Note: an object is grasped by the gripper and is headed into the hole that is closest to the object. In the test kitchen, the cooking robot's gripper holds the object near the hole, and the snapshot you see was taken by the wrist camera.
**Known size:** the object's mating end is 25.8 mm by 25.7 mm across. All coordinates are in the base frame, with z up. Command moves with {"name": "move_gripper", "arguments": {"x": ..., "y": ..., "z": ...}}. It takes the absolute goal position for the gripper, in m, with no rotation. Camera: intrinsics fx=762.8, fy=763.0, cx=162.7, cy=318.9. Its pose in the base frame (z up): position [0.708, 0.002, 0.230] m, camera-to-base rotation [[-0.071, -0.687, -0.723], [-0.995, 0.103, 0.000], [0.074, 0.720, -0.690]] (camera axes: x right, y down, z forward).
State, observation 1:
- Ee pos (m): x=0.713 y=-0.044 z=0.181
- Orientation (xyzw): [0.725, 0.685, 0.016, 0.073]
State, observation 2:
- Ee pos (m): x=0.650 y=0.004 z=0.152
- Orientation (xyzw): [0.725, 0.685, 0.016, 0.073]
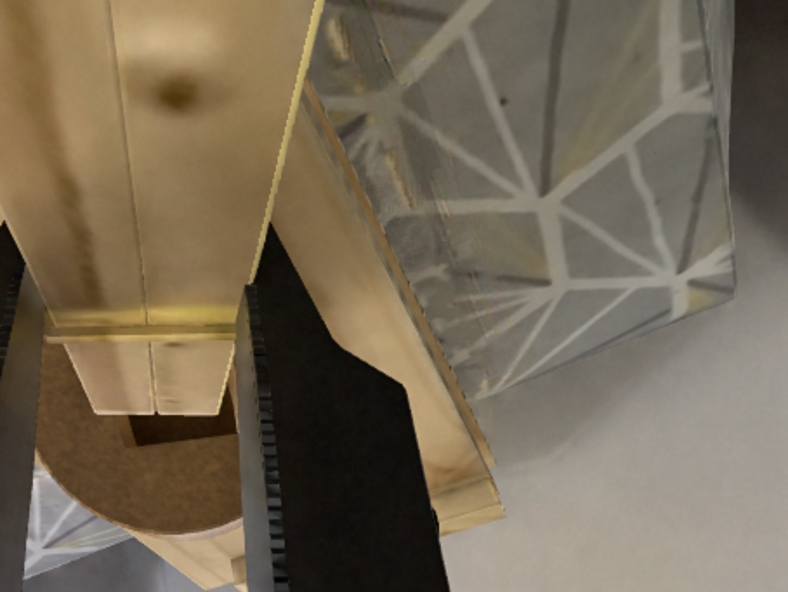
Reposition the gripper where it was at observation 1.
{"name": "move_gripper", "arguments": {"x": 0.713, "y": -0.044, "z": 0.181}}

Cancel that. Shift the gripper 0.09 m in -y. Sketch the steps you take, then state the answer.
Now at x=0.650 y=0.004 z=0.152
Move by x=0.000 y=-0.090 z=0.000
x: 0.650 + 0.000 = 0.650
y: 0.004 - 0.090 = -0.086
z: 0.152 + 0.000 = 0.152
Answer: {"name": "move_gripper", "arguments": {"x": 0.650, "y": -0.086, "z": 0.152}}

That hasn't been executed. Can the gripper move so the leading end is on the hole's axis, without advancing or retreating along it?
{"name": "move_gripper", "arguments": {"x": 0.649, "y": 0.002, "z": 0.154}}
